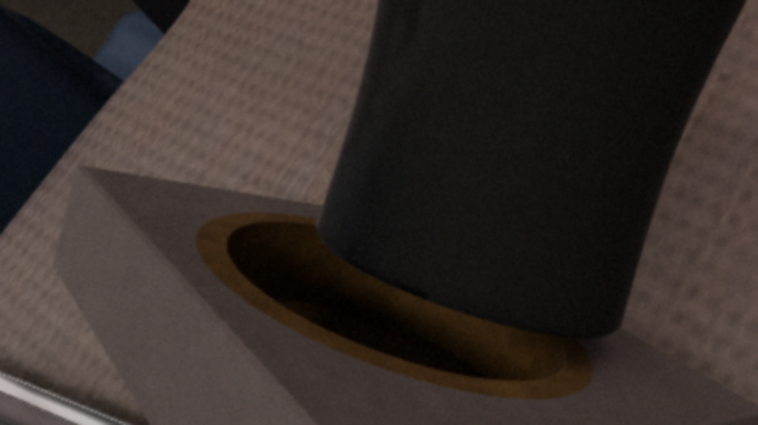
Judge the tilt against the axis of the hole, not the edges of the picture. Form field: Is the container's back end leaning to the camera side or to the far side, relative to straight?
The back end leans 2° to the far side.
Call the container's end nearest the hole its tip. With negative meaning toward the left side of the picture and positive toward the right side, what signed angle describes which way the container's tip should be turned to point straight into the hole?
-3°
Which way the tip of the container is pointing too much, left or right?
It points too much to the right.
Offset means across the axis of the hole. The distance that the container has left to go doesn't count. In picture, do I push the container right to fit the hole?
No
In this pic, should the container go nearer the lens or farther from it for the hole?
Nearer
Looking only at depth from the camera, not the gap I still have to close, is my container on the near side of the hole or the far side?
It's on the far side.
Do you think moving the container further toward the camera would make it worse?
No
